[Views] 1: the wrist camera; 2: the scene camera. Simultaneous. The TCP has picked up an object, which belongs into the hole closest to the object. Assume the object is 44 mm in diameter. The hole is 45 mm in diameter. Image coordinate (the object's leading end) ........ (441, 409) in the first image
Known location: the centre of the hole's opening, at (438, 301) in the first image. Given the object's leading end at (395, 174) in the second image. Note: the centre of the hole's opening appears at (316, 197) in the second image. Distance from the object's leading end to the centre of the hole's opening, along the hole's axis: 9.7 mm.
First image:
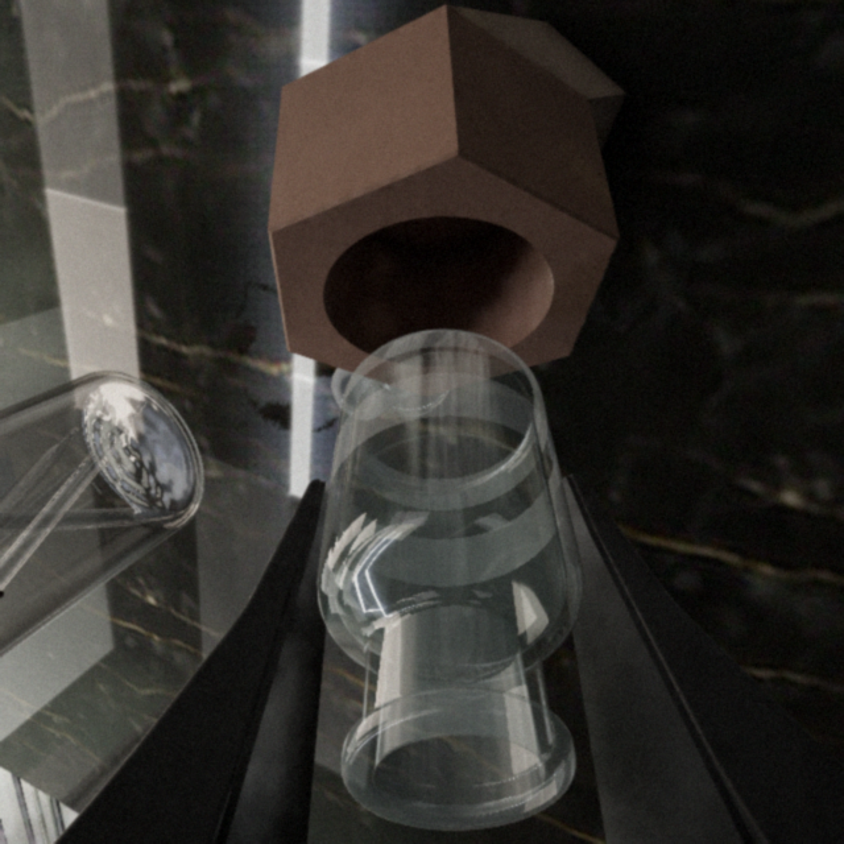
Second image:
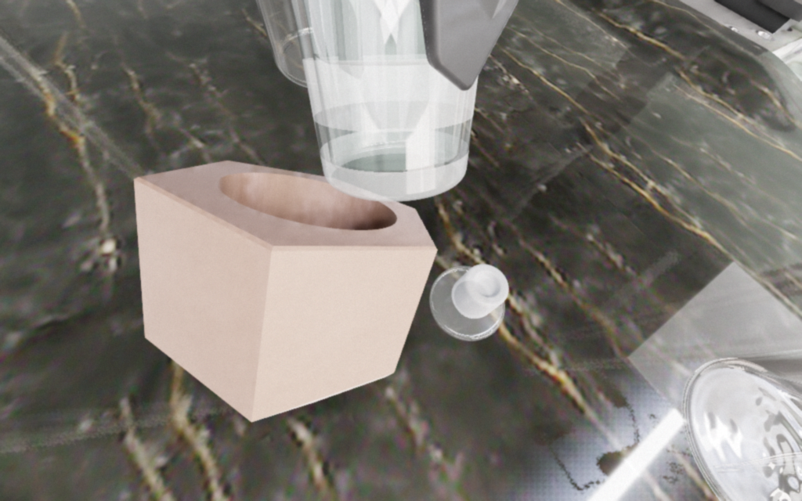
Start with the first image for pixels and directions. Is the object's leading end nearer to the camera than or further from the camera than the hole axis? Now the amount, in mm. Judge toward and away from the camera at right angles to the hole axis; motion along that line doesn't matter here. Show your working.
The first image: leading end at (441, 409), hole at (438, 301)
The second image: leading end at (395, 174), hole at (316, 197)
Let g be the gap along the axis, d the offset away from the first image's camera, and s the offset to the right in the first image
s ≈ -0.6 mm
In the first image it looks 23.4 mm out along the axis: 0.77 g + 0.63 d = 23.4
In the second image it looks 22.4 mm across the axis (right is positive): 0.88 d - 0.48 s = 22.4
Solving: g = 9.8 mm, d = 25.1 mm
Answer: further, 25.1 mm

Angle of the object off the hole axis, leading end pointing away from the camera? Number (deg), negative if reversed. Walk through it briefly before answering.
If it were straight, the object would be seen about 59° from end-on
It's seen about 37° from end-on
Its rear end leans 59 - 37 = 22° nearer to the camera, so its leading end points further from the camera
Answer: 22
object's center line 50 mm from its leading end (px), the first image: (450, 591)
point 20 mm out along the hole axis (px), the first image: (443, 387)
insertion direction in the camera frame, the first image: [-0.03, -0.87, 0.50]
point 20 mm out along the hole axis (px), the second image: (330, 118)
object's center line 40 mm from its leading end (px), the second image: (390, 10)
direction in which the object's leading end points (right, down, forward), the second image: [0.02, 0.81, 0.59]
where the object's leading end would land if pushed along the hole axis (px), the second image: (387, 203)
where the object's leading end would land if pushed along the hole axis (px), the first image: (439, 372)
